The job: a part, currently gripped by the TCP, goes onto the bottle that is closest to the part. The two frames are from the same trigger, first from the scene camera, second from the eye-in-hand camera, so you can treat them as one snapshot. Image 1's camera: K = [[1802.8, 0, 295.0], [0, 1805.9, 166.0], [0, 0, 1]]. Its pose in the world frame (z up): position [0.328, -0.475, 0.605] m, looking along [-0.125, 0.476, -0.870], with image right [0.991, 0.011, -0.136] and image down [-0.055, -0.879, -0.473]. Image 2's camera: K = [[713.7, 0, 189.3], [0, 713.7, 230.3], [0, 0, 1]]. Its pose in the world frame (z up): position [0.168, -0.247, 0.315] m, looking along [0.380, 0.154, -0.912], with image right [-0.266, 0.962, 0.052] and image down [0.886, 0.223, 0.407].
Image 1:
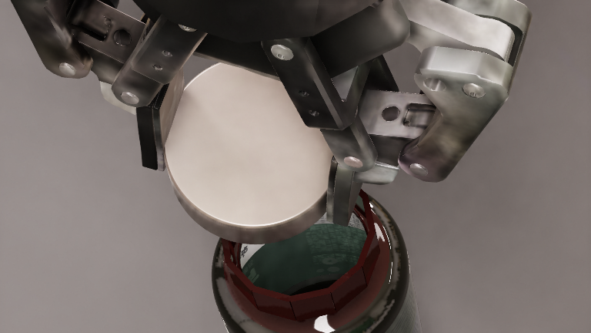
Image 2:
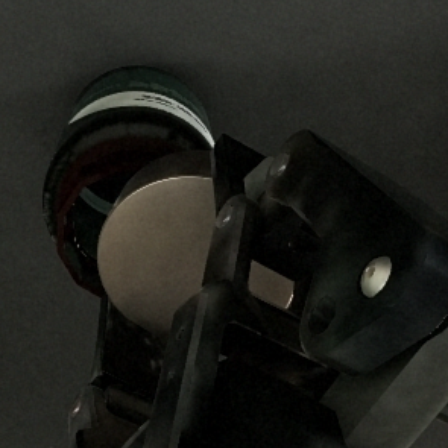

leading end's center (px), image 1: [257, 159]
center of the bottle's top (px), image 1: [297, 229]
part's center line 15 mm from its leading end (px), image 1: [254, 143]
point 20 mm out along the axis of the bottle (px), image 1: [288, 199]
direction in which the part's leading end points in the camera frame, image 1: [0.02, 0.32, 0.95]
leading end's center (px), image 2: [203, 236]
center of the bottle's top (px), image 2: [133, 238]
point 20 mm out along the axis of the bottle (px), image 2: [132, 268]
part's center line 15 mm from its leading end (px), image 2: [197, 262]
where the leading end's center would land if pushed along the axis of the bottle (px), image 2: [200, 220]
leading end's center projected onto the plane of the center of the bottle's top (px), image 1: [263, 178]

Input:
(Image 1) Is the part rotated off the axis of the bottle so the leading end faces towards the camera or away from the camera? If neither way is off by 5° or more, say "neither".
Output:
away

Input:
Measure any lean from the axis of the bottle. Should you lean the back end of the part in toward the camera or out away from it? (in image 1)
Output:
away

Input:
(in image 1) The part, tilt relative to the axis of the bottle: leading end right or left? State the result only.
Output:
left

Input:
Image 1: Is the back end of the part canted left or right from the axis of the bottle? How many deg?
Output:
right, 4°

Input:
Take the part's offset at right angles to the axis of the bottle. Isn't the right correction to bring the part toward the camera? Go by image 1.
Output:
Yes

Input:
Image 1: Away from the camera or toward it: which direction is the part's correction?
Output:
Toward the camera.
